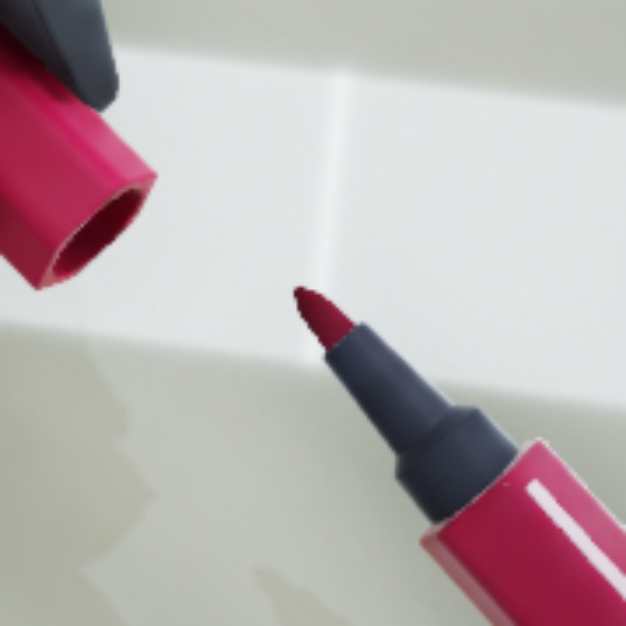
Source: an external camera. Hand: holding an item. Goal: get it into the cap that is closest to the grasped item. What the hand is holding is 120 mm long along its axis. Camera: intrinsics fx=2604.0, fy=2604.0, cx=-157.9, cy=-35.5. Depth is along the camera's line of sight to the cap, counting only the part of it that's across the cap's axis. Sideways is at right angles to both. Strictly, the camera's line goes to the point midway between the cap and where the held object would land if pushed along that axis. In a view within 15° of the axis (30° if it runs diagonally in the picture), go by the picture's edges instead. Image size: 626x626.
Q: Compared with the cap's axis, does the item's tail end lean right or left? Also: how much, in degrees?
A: Left, 3.0 deg
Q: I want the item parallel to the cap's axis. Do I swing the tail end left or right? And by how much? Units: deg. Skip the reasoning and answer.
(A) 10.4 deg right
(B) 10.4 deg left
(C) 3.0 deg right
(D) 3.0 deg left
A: C
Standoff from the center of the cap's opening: 12 mm
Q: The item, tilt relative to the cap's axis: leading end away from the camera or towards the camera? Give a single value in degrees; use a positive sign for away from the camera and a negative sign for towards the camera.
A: -10.7
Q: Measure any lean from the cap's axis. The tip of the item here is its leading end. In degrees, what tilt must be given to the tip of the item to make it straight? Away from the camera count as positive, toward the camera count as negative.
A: +10.7°
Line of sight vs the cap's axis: 76.1 deg
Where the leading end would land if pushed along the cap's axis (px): (174, 167)
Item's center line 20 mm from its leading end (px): (504, 517)
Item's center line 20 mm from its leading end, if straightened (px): (517, 507)
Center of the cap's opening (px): (97, 233)
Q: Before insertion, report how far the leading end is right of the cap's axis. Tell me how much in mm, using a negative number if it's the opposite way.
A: 7
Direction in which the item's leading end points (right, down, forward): [-0.65, -0.73, 0.19]
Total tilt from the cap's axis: 11.1 deg
